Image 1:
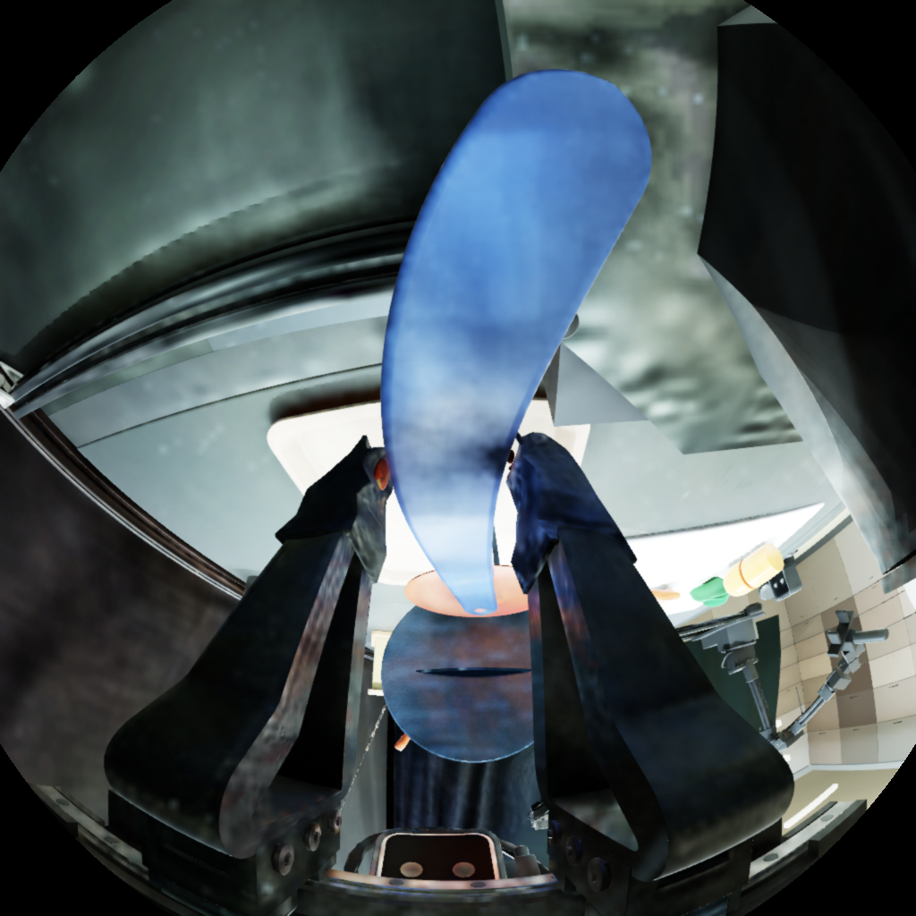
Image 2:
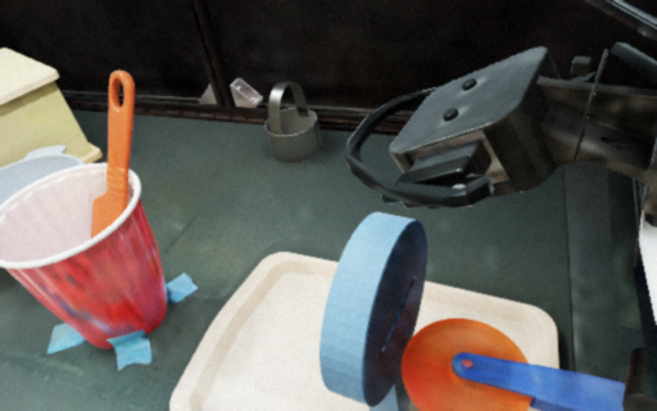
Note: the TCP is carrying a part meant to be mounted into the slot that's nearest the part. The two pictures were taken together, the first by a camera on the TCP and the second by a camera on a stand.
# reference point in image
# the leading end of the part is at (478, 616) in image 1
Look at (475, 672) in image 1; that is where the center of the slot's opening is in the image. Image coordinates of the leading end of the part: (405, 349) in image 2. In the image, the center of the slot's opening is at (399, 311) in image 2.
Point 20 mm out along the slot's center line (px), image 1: (475, 668)
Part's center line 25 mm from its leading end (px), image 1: (480, 598)
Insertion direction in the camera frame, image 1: [0.04, 0.61, 0.79]
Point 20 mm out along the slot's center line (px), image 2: (442, 324)
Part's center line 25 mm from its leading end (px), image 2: (455, 368)
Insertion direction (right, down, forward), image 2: [-0.89, -0.18, 0.41]
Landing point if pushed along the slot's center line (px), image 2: (401, 347)
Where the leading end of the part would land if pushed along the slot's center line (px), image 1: (478, 617)
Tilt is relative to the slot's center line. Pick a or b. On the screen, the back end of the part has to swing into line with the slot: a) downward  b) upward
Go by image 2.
b
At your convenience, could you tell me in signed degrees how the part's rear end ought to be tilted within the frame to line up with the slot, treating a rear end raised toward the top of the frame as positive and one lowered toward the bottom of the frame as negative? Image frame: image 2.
+3.1°
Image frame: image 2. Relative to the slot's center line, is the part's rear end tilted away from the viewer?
Yes
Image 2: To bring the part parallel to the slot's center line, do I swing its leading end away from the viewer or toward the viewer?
Away
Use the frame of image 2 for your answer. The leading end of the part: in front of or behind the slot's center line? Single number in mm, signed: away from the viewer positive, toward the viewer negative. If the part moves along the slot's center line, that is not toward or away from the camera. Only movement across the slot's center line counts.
21
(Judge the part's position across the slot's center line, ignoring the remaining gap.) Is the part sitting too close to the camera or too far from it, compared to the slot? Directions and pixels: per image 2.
Too far
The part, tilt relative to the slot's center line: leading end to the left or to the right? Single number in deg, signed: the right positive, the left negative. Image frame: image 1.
-0.9
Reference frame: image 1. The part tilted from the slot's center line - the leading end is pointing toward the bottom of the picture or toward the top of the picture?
Down
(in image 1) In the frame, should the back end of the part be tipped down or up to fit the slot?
down
